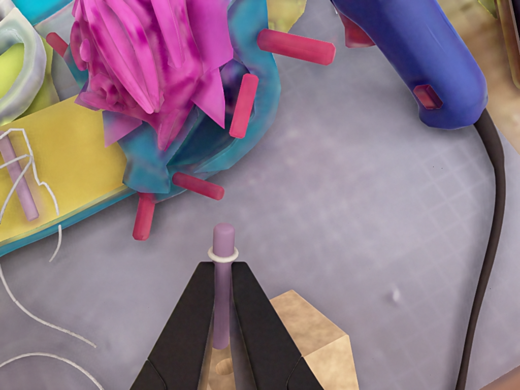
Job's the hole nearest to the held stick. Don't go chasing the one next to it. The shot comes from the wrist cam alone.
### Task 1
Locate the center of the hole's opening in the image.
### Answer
(226, 366)
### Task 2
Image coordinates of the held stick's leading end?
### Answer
(219, 344)
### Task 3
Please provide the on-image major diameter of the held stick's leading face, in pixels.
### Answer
19
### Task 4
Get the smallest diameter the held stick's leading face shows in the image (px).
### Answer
14
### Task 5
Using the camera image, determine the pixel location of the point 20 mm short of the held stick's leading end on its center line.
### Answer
(221, 289)
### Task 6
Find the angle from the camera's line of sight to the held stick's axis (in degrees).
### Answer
45.0
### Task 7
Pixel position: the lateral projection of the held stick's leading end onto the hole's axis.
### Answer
(219, 343)
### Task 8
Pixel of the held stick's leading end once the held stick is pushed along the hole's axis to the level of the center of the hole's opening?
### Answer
(226, 367)
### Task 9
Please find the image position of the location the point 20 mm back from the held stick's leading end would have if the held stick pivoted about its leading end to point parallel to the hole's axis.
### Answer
(201, 285)
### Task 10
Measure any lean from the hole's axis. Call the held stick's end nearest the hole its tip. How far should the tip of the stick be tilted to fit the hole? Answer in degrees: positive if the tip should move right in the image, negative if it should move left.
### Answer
+14.1°
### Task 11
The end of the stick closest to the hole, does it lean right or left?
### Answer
It leans left.
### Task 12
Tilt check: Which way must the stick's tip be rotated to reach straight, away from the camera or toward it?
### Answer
The tip must be rotated 11.7° toward the camera.
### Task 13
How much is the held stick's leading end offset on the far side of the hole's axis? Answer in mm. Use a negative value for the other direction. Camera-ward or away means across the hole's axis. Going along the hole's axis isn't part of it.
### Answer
-0.2
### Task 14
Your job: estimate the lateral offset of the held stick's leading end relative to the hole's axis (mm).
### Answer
0.3
